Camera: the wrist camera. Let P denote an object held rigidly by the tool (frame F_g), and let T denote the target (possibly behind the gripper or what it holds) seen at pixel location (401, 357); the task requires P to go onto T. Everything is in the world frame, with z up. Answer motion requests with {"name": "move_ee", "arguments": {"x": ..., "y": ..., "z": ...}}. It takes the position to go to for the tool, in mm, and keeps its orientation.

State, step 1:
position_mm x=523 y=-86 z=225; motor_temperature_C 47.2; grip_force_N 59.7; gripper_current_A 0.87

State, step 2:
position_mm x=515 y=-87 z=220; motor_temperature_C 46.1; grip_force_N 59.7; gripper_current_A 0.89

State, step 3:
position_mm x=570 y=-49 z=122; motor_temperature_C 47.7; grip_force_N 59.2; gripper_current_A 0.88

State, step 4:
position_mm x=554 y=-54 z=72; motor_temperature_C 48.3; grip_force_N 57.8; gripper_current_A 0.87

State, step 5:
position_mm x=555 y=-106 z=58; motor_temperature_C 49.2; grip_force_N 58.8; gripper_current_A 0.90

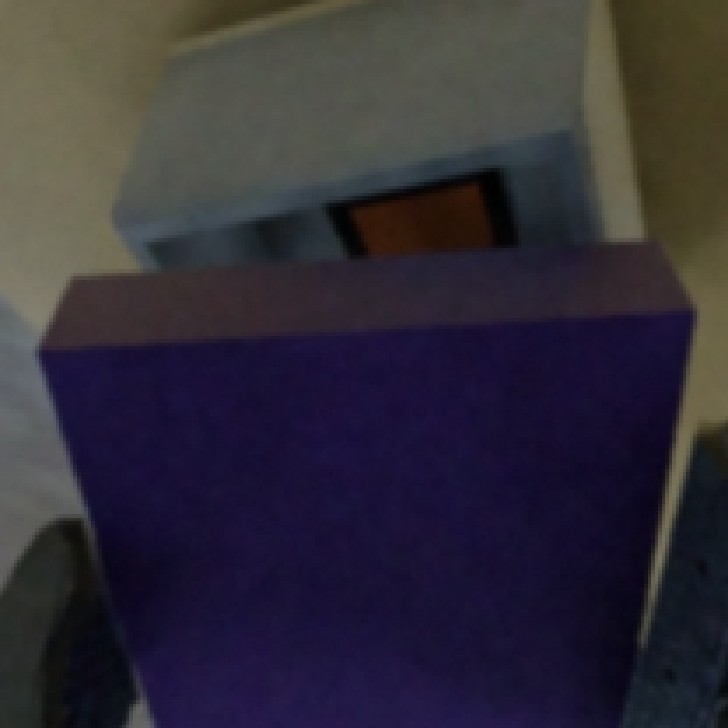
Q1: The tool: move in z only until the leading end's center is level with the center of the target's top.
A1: {"name": "move_ee", "arguments": {"x": 555, "y": -106, "z": 40}}
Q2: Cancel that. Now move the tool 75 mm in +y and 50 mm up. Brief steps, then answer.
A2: Now at x=555 y=-106 z=58
Move by x=0 y=75 z=50
x: 555 + 0 = 555
y: -106 + 75 = -31
z: 58 + 50 = 108
Answer: {"name": "move_ee", "arguments": {"x": 555, "y": -31, "z": 108}}
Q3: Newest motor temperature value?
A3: 49.2 C
